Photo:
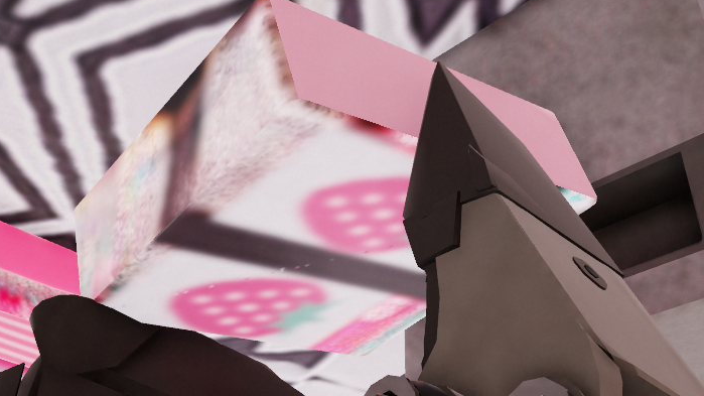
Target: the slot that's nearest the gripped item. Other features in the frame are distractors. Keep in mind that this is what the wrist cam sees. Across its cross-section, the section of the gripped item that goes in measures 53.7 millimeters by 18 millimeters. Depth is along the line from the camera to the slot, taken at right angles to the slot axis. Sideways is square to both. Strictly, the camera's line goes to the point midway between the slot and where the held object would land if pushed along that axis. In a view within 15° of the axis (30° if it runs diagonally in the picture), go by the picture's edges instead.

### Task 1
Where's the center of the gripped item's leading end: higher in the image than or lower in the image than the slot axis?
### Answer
lower
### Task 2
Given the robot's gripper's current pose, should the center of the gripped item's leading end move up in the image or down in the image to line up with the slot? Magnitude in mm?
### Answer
up, 9.6 mm
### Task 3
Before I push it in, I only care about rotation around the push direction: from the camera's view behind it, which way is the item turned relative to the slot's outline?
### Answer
Counterclockwise
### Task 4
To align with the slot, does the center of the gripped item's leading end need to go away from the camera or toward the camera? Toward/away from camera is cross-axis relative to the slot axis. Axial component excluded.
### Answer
away
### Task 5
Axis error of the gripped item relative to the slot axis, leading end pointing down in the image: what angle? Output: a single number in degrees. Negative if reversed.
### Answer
-8
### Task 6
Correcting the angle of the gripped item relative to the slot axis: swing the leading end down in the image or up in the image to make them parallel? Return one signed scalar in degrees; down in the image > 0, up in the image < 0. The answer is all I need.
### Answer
8
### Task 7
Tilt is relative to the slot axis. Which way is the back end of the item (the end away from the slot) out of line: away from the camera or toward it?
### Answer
Toward it
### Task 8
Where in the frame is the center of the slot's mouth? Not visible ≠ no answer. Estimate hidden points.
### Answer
[556, 248]
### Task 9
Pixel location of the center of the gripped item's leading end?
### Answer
[455, 243]
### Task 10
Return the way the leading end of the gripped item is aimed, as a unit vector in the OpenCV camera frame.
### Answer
[0.71, 0.27, 0.65]
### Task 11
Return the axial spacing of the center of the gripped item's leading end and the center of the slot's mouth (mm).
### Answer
26.8 mm
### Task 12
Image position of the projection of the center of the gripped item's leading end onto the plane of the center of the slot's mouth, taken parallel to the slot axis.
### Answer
[543, 299]
